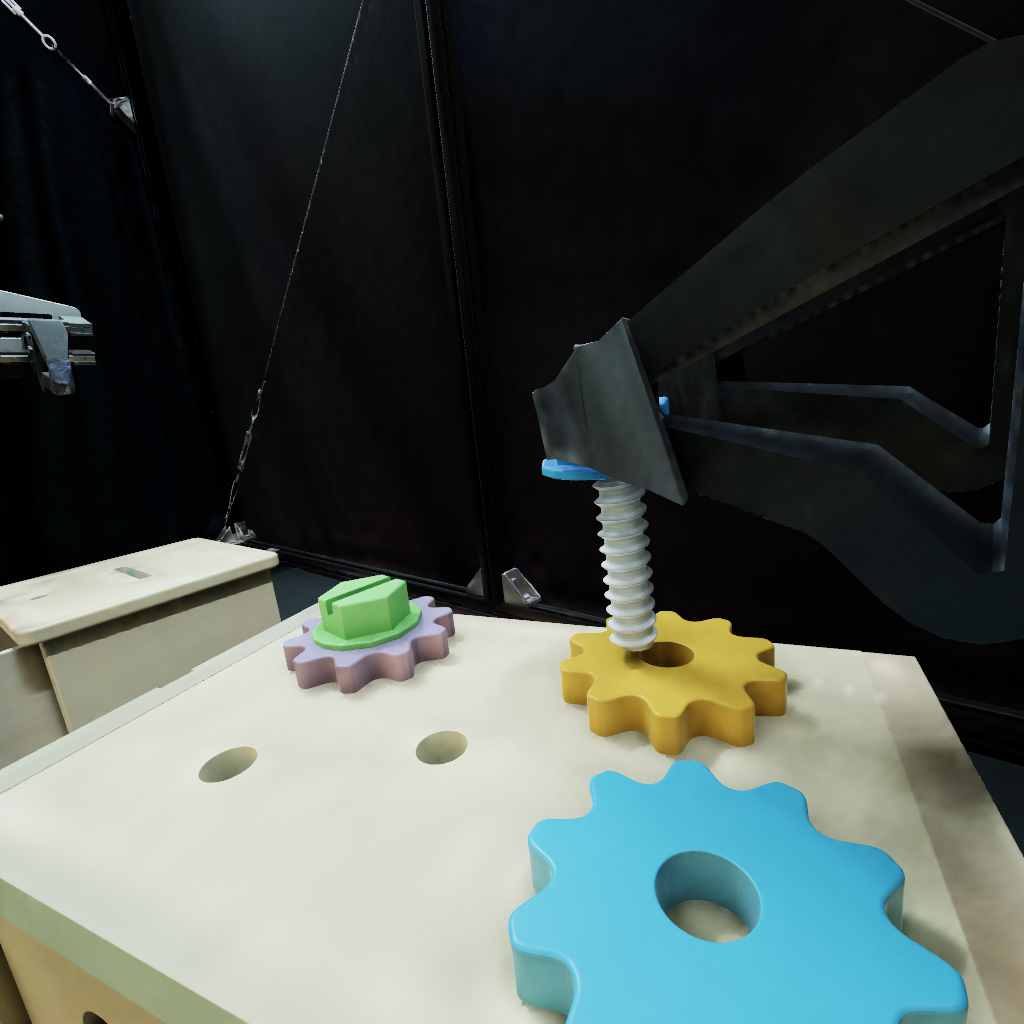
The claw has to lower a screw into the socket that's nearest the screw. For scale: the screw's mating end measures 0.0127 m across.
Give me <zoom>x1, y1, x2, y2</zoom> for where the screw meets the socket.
<zoom>530, 430, 790, 690</zoom>
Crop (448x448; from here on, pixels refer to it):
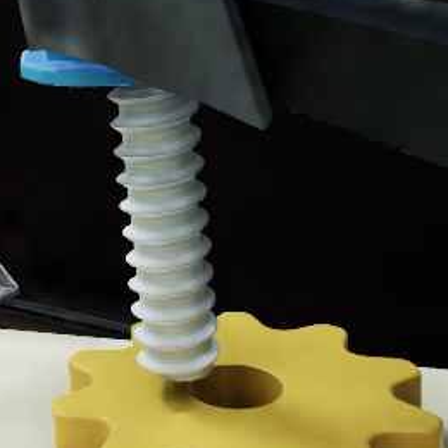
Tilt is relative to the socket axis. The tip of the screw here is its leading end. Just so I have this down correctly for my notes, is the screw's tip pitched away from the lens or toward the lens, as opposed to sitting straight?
Away
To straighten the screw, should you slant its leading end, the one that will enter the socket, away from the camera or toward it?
toward
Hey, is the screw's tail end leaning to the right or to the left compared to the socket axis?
Left
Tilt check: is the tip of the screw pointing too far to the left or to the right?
right
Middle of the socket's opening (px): (234, 385)
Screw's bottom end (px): (174, 366)
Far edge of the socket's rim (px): (231, 363)
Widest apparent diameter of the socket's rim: 96 px
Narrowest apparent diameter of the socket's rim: 44 px
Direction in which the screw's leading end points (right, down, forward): [0.15, 0.96, 0.25]
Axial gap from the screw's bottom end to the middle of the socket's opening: 3.7 mm
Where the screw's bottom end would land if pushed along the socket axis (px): (176, 389)
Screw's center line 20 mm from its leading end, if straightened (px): (166, 236)
